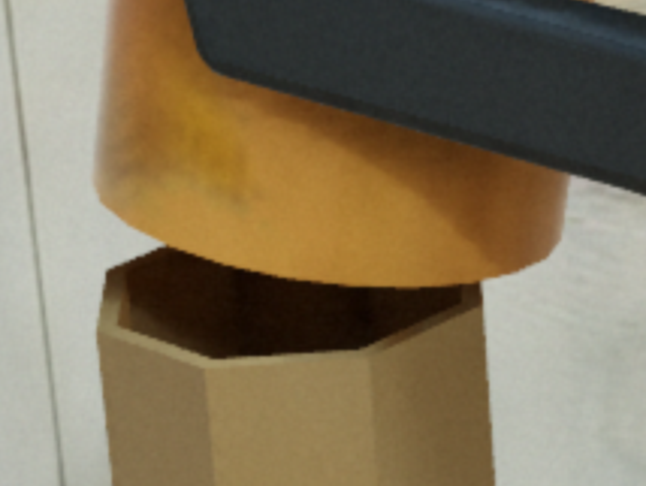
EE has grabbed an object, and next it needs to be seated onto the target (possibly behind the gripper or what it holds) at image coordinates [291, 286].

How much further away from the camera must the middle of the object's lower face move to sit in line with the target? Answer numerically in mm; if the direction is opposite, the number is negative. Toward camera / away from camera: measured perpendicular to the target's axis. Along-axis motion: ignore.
-6.9

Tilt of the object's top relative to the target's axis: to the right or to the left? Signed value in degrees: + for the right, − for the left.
12

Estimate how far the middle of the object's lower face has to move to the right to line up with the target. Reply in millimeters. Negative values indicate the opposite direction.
-3.1

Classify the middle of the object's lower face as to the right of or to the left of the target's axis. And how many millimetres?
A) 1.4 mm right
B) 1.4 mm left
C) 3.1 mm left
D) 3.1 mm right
D

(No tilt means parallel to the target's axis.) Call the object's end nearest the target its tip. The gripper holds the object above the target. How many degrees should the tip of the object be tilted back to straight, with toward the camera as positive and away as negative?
-2°
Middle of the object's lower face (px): (328, 201)
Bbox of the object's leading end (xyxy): [90, 123, 561, 287]
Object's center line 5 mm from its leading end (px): (337, 135)
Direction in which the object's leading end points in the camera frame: [-0.15, 0.93, 0.33]
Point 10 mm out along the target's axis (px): (279, 153)
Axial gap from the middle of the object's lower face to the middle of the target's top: 3.4 mm
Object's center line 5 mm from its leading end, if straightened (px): (323, 136)
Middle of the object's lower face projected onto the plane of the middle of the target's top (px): (332, 246)
